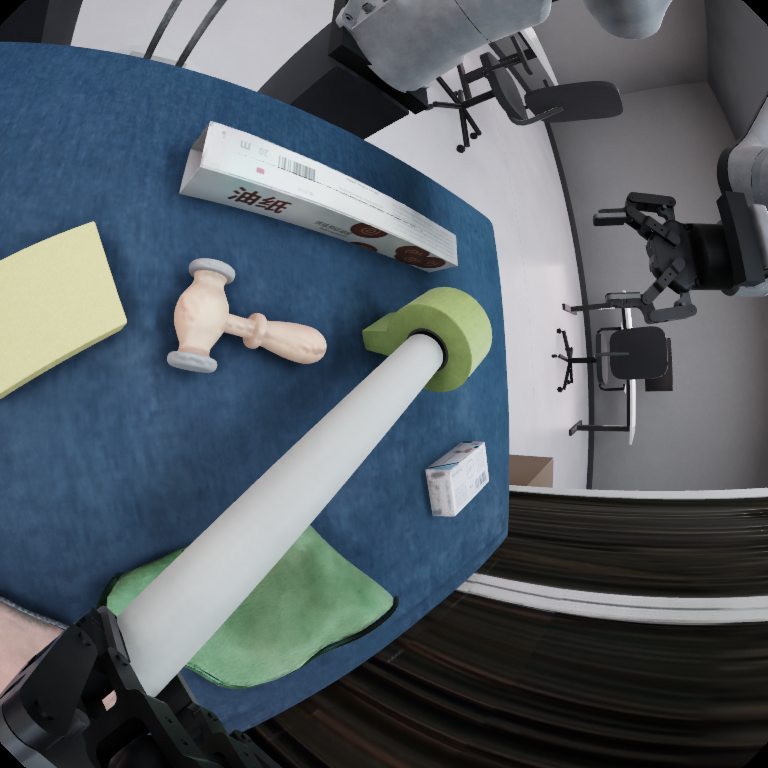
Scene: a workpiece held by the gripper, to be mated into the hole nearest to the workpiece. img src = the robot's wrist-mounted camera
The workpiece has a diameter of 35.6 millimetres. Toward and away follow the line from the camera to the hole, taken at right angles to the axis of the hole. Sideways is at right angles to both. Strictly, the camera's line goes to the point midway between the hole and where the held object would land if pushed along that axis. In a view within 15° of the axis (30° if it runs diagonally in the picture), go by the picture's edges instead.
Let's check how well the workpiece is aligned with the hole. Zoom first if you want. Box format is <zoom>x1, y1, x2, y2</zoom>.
<zoom>330, 280, 500, 450</zoom>
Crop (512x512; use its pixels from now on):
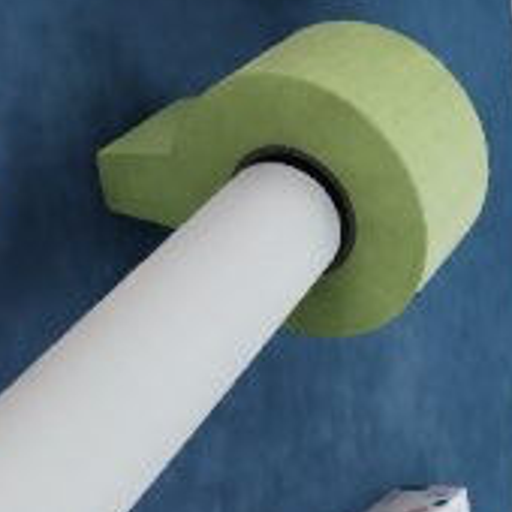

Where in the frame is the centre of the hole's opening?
(291, 212)

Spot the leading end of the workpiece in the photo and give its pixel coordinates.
(281, 221)

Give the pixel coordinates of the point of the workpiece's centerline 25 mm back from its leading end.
(242, 262)

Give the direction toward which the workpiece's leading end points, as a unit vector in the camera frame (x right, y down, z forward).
[0.49, -0.50, 0.72]

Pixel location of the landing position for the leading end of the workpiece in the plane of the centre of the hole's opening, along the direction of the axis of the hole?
(289, 214)

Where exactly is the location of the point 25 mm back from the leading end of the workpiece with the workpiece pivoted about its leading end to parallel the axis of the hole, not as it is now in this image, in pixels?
(233, 263)

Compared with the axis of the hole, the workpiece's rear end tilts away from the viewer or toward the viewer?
Toward

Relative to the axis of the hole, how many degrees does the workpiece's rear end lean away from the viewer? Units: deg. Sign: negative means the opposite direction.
-6
